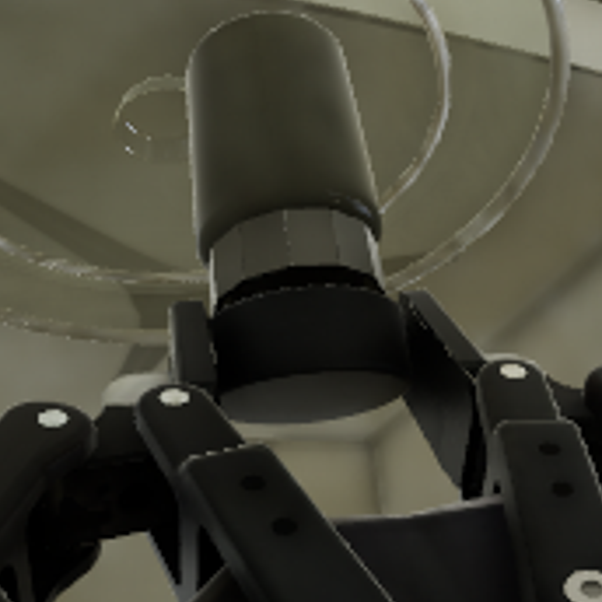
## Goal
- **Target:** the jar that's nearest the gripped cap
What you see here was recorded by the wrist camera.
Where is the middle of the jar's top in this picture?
[299, 309]
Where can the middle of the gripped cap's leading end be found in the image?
[301, 323]
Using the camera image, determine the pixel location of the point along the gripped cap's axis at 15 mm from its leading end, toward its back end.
[308, 391]
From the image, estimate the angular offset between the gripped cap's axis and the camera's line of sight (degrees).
70 deg
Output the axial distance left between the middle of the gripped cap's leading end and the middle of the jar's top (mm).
2.6 mm
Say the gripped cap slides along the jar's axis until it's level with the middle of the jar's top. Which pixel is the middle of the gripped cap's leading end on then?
[300, 312]
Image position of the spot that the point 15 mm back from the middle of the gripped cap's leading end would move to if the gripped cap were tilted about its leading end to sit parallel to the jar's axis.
[309, 388]
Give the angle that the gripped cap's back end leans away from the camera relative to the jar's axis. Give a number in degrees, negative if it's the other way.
6
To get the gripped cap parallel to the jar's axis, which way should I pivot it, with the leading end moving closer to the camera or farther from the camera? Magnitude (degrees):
farther, 6 deg
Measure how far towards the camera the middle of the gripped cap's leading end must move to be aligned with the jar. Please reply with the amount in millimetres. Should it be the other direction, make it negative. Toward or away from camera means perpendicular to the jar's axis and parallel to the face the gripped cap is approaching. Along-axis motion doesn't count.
1.5
